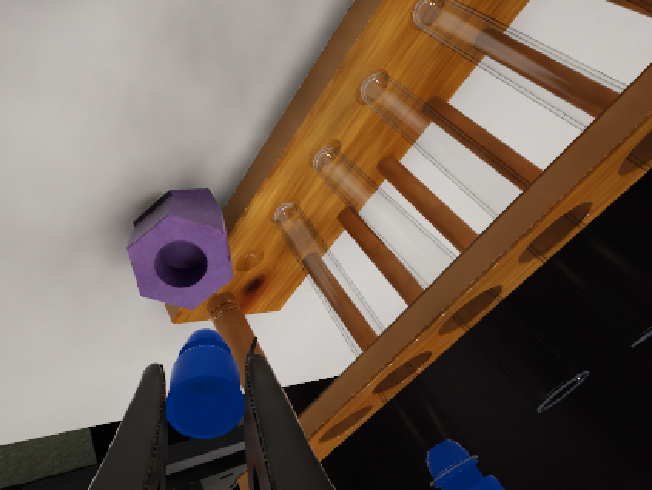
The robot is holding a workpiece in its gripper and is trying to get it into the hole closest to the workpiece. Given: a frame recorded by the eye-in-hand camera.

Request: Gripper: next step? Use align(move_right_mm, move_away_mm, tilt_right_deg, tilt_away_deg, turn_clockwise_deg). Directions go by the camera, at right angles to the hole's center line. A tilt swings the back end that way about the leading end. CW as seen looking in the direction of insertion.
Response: align(-8.2, 3.1, 0, 0, 0)

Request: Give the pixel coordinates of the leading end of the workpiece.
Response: (205, 340)

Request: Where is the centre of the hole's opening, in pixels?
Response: (180, 264)

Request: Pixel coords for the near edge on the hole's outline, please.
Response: (182, 240)

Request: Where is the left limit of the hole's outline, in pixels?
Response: (154, 263)

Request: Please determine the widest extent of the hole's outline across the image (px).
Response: 53 px

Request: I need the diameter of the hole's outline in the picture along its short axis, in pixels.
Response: 47 px

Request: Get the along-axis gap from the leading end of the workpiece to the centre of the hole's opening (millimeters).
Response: 40.1 mm

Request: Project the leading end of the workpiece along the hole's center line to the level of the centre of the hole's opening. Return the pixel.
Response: (205, 257)

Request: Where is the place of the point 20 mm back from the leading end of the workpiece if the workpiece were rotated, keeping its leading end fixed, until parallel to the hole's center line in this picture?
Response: (204, 408)
